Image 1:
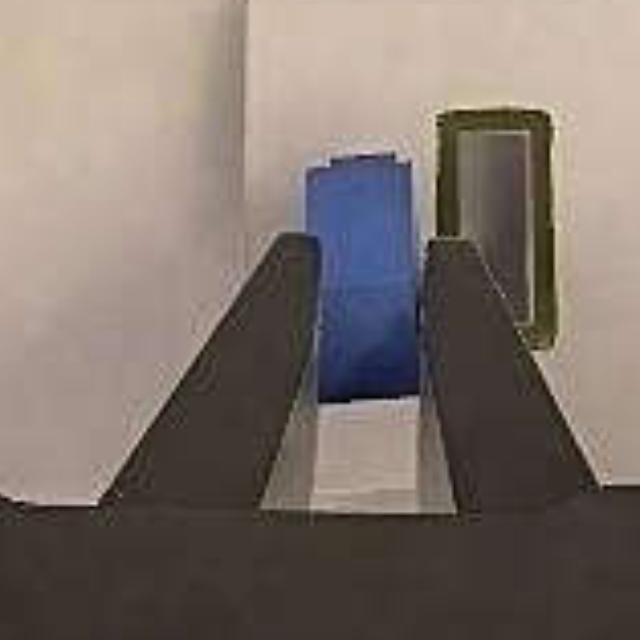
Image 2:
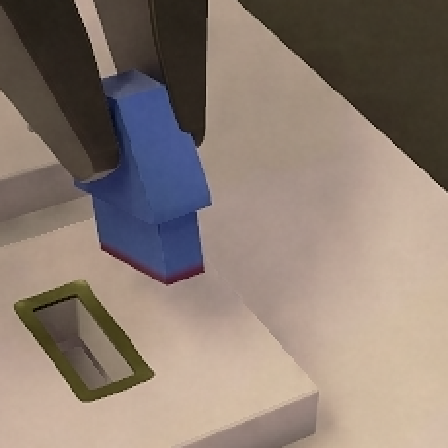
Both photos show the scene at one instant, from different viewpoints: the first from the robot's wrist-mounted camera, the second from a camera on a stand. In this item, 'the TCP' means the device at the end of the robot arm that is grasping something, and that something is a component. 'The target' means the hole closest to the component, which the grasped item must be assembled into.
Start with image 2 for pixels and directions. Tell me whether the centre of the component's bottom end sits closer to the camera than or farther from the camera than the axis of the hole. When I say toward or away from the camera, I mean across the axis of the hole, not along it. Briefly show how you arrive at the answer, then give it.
Leading end at x=151, y=260, hole at x=83, y=340
Gap along the axis ≈ 8.8 mm
Pushed straight in, it lands at x=151, y=306
Its miss has a component of 31.8 px farther from the camera
Scale that way ≈ 4.64 px/mm
Offset = 31.8 / 4.64 = 6.9 mm
Answer: Farther
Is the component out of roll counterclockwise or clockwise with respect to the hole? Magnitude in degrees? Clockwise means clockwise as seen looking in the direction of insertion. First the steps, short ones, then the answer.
Across its leading end, its midline runs from x=132, y=267 to x=169, y=253
Matched to the hole, that would run from x=131, y=267 to x=171, y=254
So it's rolled about 6° counterclockwise
Answer: 6° counterclockwise
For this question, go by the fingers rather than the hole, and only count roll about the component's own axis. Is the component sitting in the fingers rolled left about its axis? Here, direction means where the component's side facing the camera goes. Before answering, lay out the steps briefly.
Across its leading end, its midline runs from x=132, y=267 to x=169, y=253
Square in the fingers, that would run from x=131, y=266 to x=171, y=254
So it's rolled about 8° right
Answer: No
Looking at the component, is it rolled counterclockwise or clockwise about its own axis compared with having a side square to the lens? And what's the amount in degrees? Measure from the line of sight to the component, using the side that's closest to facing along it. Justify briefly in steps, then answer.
Across its leading end, its midline runs from x=132, y=267 to x=169, y=253
Square to the camera, that would run from x=129, y=263 to x=173, y=257
So it's rolled about 29° counterclockwise
Answer: 29° counterclockwise
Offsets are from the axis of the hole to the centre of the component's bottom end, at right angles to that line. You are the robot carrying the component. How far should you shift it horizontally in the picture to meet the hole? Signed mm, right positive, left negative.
-10.1 mm
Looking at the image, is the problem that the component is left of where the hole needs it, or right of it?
It's right of it.
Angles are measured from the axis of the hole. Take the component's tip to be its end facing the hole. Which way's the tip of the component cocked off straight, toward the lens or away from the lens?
Toward
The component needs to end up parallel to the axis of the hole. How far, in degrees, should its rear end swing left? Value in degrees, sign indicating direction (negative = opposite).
-6
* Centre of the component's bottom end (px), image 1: x=373, y=246
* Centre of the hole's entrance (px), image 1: x=496, y=227
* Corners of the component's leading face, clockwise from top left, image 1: x=330, y=157, x=397, y=150, x=416, y=334, x=349, y=341
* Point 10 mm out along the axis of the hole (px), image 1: x=501, y=225
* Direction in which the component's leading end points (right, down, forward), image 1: [-0.06, -0.13, 0.99]
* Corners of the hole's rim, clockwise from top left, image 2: x=30, y=308, x=76, y=292, x=137, y=373, x=89, y=391
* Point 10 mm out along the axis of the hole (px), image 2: x=80, y=287
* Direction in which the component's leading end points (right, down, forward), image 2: [0.08, 0.88, 0.47]
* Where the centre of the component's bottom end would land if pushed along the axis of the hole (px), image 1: x=374, y=247
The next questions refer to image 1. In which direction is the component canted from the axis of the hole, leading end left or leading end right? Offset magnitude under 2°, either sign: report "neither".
neither
